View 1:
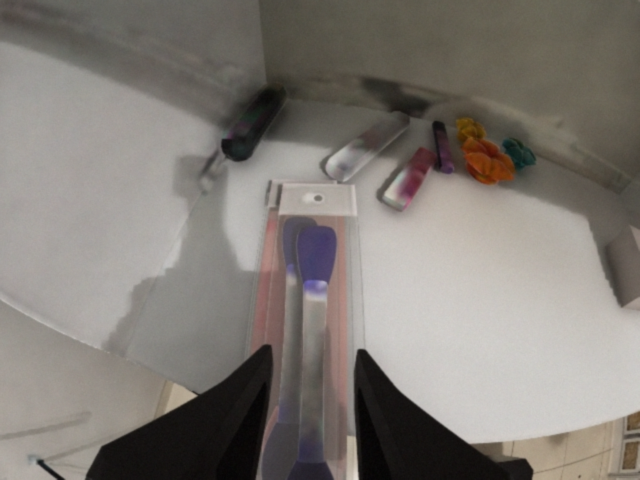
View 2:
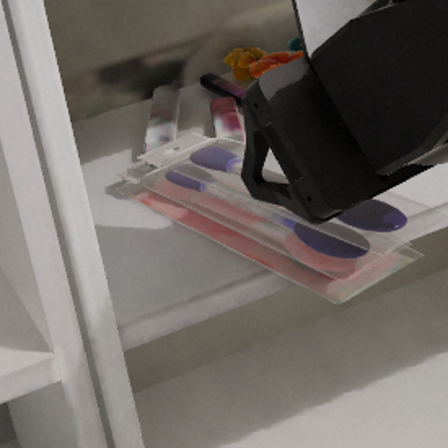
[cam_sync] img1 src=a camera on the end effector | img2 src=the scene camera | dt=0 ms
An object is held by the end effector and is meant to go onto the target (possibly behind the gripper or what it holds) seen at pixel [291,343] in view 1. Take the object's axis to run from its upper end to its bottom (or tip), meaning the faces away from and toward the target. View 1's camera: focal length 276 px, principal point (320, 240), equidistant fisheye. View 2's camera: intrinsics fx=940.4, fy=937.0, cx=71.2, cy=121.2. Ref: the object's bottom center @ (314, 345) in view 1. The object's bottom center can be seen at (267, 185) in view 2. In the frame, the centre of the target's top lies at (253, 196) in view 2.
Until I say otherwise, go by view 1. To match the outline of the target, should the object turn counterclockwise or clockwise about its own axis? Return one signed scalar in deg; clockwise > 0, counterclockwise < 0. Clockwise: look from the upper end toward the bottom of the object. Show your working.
Across its bottom, its midline runs from (264, 342) to (364, 345)
Matched to the target, that would run from (264, 343) to (364, 345)
So it's rolled about 0°
So: 0
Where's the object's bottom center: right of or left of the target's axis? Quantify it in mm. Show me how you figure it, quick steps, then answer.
Bottom at (314, 345), target at (291, 343)
Gap along the axis ≈ 2.9 mm
Pushed straight on, it lands at (314, 346)
Its miss has a component of 22.4 px right
Scale that way ≈ 2.24 px/mm
Offset = 22.4 / 2.24 = 10.0 mm
So: Right, 10.0 mm
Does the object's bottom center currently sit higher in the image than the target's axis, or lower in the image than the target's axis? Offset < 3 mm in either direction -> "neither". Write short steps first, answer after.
Bottom at (314, 345), target at (291, 343)
Gap along the axis ≈ 2.9 mm
Pushed straight on, it lands at (314, 346)
Its miss has a component of 2.2 px down in the image
Scale that way ≈ 2.15 px/mm
Offset = 2.2 / 2.15 = 1.0 mm
So: neither
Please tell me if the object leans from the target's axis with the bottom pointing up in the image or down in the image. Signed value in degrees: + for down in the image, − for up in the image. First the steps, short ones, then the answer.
Bottom at (314, 345)
10 mm back along its center line: (313, 340)
If it were straight, that would be at (313, 340)
The difference has a component of 0.5 px up in the image
At about 2.38 px/mm, that's 0.5 / 2.38 = 0.2 mm
Its upper end leans asin(0.2 / 10) = 1° that way, so its bottom points down in the image
So: 1
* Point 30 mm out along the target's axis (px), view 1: (284, 327)
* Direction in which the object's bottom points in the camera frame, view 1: [-0.01, 0.56, 0.83]
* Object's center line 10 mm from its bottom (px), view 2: (265, 168)
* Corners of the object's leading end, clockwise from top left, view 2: (136, 159), (193, 134), (442, 219), (374, 258)
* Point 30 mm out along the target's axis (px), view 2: (245, 146)
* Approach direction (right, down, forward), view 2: [0.21, 0.91, 0.35]
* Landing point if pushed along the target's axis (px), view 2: (268, 190)
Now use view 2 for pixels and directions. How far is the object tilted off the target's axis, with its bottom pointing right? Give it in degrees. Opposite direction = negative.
1
